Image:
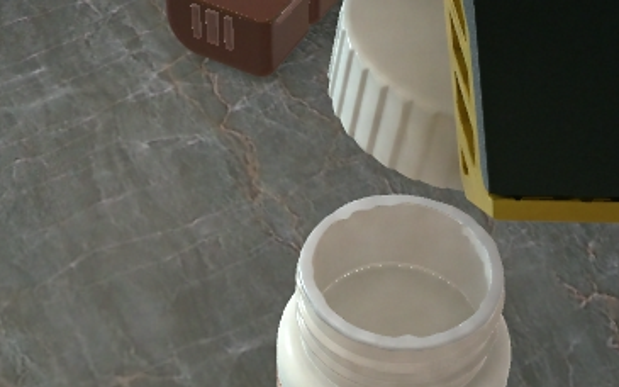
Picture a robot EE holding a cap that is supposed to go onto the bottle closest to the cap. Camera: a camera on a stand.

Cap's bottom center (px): (456, 93)
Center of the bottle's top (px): (401, 266)
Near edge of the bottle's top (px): (390, 348)
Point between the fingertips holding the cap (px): (473, 92)
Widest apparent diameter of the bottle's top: 207 px
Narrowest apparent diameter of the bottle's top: 154 px
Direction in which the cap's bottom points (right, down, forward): [-0.08, 0.60, 0.80]
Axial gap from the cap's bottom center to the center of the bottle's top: 30.7 mm
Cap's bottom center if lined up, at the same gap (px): (415, 137)
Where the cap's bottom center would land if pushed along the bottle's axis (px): (438, 223)
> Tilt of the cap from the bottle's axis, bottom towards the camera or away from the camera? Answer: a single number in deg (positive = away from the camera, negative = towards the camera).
+3
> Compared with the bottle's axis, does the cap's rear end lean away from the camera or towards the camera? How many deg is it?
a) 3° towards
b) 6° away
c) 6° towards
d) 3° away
a
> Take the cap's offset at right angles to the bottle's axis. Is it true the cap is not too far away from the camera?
No
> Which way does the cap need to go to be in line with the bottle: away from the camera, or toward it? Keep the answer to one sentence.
It needs to go toward the camera.
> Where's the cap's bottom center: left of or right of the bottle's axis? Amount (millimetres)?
Right, 5.5 mm
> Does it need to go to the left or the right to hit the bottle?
left
